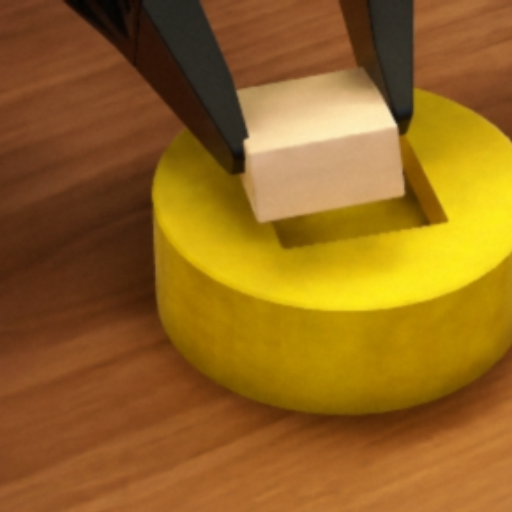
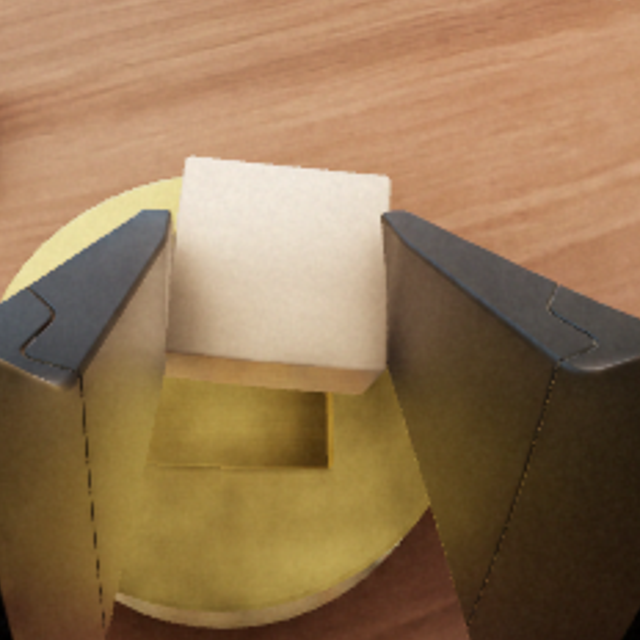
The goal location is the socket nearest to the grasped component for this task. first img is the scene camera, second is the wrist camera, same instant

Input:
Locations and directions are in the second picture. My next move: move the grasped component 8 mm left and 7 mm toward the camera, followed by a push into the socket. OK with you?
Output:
No. Swing the grasped component's back end 3 deg left and 11 deg away from the camera, pivoting on its bottom. Roll it 4 deg counterclockwise, as seen from its back end. Then make that move, and slide it straight in.
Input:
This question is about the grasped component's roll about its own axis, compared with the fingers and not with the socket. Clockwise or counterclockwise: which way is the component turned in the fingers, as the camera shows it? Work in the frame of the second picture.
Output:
clockwise
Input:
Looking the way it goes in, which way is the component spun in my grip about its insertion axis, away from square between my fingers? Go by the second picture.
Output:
Clockwise
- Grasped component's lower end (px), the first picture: (317, 178)
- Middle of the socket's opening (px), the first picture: (343, 185)
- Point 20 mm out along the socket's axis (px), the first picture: (344, 104)
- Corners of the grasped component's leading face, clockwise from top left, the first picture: (233, 160), (374, 134), (405, 197), (257, 225)
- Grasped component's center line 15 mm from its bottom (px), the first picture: (309, 109)
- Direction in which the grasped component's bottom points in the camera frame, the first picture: [0.10, 0.86, 0.50]
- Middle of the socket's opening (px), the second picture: (220, 365)
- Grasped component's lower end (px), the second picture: (271, 296)
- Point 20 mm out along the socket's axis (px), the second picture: (215, 304)
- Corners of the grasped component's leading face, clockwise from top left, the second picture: (186, 200), (370, 219), (362, 396), (160, 376)
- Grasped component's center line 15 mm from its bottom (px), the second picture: (281, 261)
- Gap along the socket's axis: 9 mm
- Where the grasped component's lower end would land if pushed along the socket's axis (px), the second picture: (270, 323)
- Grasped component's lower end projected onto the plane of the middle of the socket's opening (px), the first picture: (317, 214)
